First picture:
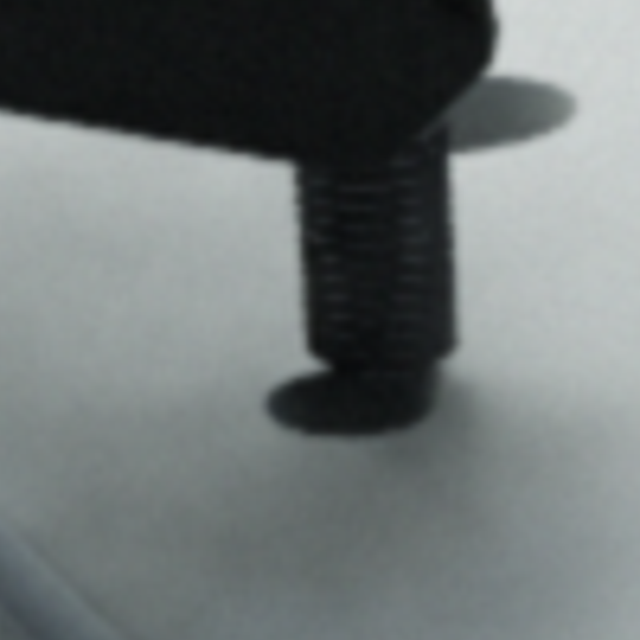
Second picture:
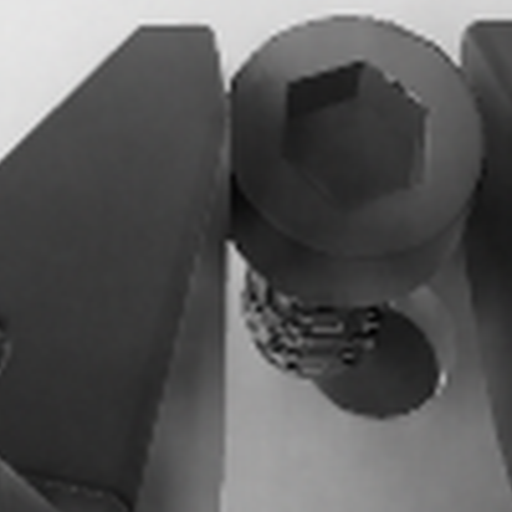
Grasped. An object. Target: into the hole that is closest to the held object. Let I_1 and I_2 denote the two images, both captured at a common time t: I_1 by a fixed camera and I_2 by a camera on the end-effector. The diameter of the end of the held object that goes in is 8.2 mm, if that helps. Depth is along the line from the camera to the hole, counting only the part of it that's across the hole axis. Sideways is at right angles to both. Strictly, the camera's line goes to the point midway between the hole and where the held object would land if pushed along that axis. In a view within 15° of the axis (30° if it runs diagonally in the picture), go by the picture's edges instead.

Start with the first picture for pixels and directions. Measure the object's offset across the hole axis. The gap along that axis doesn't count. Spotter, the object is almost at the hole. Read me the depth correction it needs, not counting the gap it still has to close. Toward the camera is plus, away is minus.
+4 mm
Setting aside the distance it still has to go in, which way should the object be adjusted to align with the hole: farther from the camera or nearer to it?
Nearer
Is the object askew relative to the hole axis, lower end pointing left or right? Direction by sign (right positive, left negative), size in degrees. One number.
-4
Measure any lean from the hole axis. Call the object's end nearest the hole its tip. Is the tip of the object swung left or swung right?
It's swung left.
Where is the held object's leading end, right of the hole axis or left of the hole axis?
right
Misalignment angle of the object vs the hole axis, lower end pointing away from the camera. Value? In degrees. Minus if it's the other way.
4
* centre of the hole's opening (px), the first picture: [348, 400]
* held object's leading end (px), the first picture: [380, 345]
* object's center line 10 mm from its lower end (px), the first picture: [372, 201]
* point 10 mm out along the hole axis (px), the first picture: [324, 252]
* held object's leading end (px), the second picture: [310, 310]
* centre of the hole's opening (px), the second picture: [377, 341]
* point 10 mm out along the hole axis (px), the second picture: [387, 303]
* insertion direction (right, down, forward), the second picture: [0.09, 0.43, 0.90]
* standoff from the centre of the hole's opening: 2 mm
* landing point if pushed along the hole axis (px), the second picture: [310, 317]
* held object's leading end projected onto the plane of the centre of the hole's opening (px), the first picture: [384, 371]
